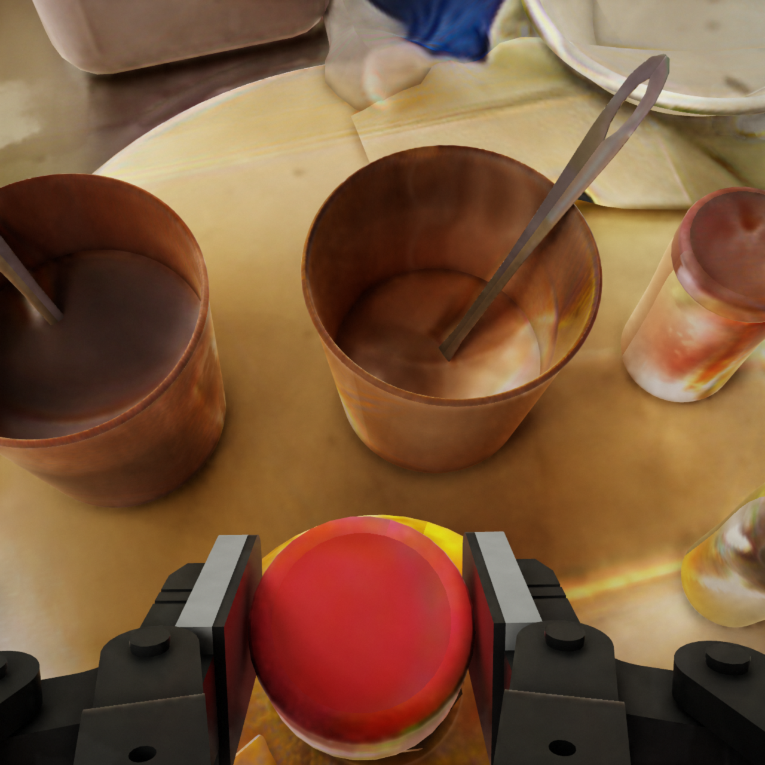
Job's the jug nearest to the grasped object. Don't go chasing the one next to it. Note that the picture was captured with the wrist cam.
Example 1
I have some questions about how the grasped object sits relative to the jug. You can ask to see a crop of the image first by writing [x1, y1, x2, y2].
[210, 455, 520, 765]
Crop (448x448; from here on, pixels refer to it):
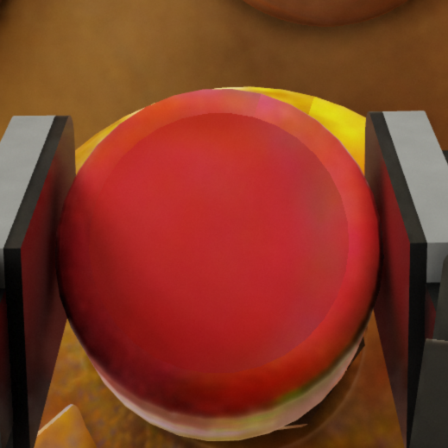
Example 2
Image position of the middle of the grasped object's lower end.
(222, 283)
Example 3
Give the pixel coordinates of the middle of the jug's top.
(249, 310)
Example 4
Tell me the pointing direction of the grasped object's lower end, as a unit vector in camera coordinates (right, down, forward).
[-0.01, 0.50, 0.87]
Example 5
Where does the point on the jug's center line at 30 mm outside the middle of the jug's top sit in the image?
(252, 278)
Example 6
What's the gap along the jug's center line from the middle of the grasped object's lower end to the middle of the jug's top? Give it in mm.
Hard to tell from nearly end-on: roughly 0 to 14 mm. A look from the side would help.
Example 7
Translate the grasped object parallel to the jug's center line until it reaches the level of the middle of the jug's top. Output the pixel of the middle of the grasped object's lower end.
(222, 291)
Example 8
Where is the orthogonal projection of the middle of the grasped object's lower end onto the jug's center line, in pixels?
(249, 302)
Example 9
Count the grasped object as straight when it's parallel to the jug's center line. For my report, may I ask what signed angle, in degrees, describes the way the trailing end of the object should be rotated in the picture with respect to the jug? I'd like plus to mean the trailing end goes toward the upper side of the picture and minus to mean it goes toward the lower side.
-6°
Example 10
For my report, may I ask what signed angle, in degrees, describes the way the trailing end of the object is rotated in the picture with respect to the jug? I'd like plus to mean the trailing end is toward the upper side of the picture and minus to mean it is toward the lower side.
+6°
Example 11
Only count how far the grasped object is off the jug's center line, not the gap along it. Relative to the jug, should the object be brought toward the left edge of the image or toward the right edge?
It should be brought toward the right edge.
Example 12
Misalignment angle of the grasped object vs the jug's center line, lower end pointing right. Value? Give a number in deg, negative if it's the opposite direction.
0
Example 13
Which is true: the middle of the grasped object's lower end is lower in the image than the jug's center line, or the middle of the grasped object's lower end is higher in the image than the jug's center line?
higher
